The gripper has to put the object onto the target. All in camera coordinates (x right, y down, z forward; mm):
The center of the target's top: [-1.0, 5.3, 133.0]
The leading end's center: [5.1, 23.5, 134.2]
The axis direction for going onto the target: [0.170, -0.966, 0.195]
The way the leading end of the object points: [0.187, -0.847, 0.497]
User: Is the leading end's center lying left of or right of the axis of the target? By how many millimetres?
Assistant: 9.1 mm right
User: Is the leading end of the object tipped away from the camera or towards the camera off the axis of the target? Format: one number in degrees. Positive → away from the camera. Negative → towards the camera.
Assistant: +18.7
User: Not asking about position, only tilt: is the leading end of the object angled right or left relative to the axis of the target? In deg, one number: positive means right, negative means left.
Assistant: +1.5
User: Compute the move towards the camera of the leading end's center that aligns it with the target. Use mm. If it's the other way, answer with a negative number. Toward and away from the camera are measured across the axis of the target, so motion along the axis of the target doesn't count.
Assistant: +4.7
